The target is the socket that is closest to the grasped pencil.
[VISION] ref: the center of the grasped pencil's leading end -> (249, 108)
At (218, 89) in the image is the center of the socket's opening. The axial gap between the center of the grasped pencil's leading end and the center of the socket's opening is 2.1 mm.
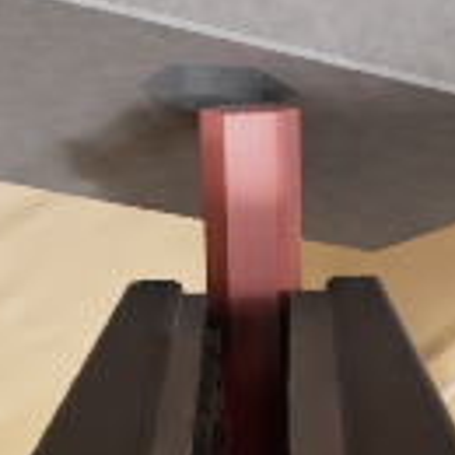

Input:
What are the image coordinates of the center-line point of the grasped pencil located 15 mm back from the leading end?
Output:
(253, 298)

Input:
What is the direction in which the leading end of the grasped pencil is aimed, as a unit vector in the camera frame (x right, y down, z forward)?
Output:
[-0.04, -0.96, -0.27]

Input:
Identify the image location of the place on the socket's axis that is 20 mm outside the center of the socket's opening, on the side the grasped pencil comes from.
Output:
(203, 339)

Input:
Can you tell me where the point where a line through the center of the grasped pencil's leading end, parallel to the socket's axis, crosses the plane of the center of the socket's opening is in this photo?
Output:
(251, 83)

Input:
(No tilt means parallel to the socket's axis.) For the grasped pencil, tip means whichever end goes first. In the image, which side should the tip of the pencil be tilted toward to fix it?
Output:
Right

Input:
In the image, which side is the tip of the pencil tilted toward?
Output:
Left

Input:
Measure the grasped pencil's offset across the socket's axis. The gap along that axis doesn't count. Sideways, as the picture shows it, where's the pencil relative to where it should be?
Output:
Too far right

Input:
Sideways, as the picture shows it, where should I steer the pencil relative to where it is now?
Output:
Further left

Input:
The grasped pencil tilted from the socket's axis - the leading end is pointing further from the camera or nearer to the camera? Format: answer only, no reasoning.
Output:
nearer

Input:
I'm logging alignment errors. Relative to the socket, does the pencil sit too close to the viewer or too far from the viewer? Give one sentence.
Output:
It sits too close to the viewer.

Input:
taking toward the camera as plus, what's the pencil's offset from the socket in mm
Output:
+1.9 mm

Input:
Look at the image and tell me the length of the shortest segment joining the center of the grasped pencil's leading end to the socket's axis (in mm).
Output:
3.2
